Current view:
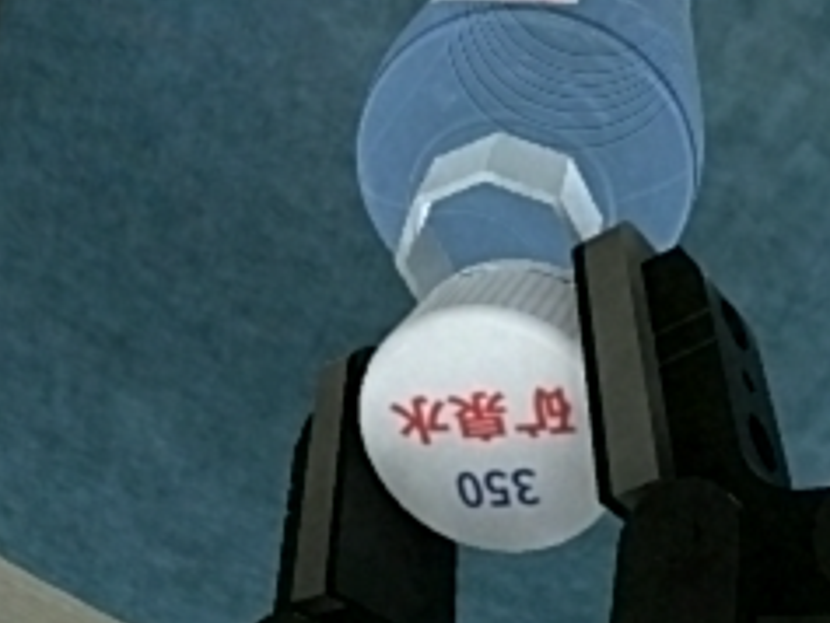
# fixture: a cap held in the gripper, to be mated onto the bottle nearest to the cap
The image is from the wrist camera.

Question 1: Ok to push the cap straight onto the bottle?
No. Swing the cap's tail end 10.0 degrees right and 8.1 degrees away from the camera, pivoting on its leading end. Move the cap 8.5 mm left and 7.4 mm towards the camera. Then guide it straight on.
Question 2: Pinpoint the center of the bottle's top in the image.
(492, 263)
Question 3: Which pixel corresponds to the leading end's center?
(525, 379)
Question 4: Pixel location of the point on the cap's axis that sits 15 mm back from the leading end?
(490, 432)
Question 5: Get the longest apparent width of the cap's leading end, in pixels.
256 px
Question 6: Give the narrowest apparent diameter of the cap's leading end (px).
222 px
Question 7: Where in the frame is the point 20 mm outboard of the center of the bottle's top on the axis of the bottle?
(464, 344)
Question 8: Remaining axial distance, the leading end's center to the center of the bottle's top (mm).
13.5 mm
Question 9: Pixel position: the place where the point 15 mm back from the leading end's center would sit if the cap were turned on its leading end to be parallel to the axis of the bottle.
(507, 453)
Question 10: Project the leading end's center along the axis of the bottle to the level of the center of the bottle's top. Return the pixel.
(539, 323)
